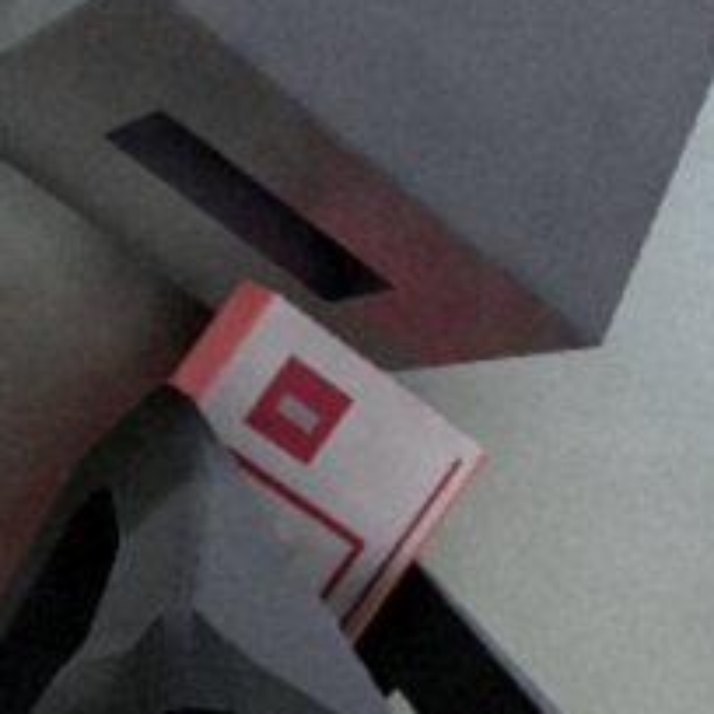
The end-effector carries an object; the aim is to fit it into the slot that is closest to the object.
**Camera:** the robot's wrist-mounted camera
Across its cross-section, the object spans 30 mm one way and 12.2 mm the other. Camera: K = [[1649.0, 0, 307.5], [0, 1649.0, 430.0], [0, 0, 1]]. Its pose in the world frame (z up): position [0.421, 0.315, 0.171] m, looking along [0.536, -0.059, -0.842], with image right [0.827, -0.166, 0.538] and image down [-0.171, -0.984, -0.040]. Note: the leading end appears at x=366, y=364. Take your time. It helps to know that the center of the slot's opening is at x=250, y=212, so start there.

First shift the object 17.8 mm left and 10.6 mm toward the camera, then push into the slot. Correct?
Not yet. Tilt the object's rear end 10 deg right and 18 deg toward the camera, pivoting on its leading end. Twist it 7 deg clockwise, as seen from its rear end. Then make that move, and push it straight in.
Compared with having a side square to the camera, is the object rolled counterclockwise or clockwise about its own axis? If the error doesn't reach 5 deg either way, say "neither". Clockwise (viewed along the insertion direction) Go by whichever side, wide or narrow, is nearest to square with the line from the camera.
clockwise
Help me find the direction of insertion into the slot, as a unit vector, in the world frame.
[0.65, 0.76, 0.00]
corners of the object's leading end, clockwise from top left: x=244, y=277, x=272, y=289, x=490, y=453, x=451, y=431
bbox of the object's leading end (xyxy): [244, 277, 490, 453]
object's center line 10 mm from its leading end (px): x=312, y=441
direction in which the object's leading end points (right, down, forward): [0.58, -0.81, 0.00]
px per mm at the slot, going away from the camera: 4.0
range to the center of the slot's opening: 16.8 cm
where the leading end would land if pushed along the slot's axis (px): x=386, y=323
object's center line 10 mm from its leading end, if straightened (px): x=328, y=445
